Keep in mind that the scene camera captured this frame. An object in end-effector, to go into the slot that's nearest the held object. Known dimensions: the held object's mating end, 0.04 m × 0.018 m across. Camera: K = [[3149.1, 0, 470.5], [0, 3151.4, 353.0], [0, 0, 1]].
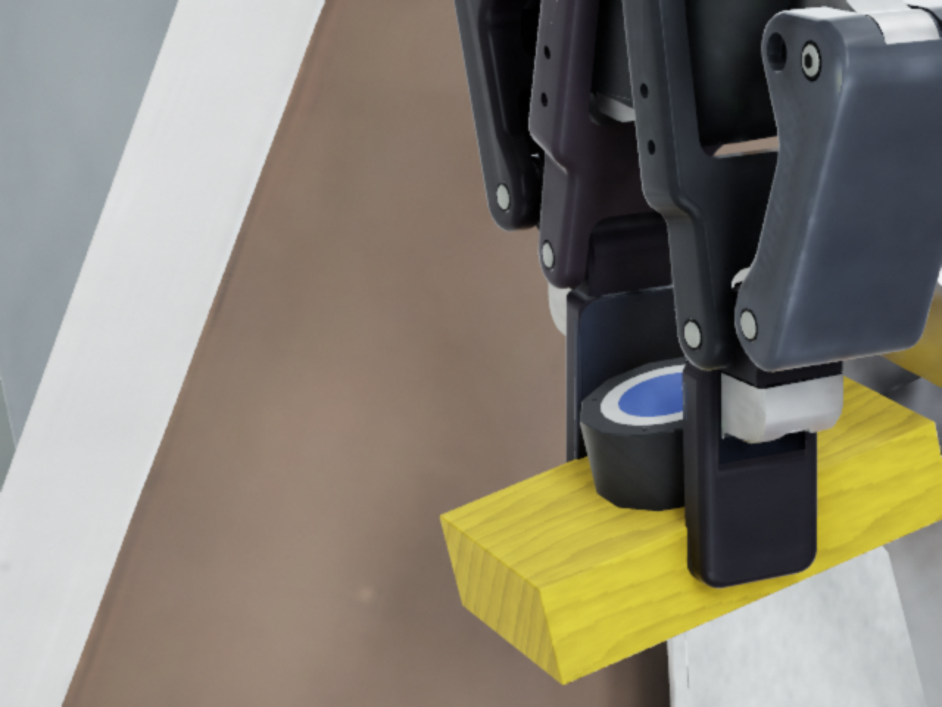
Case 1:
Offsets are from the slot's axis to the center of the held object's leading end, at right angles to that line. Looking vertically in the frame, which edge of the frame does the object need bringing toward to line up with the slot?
The top edge
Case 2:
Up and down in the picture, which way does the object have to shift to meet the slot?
Up
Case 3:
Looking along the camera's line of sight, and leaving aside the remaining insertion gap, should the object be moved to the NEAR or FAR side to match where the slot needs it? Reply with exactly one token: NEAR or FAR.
FAR
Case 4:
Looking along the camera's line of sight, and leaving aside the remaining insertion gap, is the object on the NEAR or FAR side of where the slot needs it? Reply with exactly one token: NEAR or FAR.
NEAR
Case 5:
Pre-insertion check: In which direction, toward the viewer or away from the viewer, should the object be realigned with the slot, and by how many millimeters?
Away from the viewer, 4.0 mm
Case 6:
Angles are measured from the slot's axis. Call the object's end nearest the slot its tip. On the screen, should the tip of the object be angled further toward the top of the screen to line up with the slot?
Yes
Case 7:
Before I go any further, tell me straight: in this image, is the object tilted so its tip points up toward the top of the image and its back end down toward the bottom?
No
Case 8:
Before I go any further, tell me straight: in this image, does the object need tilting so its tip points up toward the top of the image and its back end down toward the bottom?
Yes
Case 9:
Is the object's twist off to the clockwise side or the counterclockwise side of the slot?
counterclockwise
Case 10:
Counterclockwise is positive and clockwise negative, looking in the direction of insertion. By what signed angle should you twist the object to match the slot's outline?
-3°
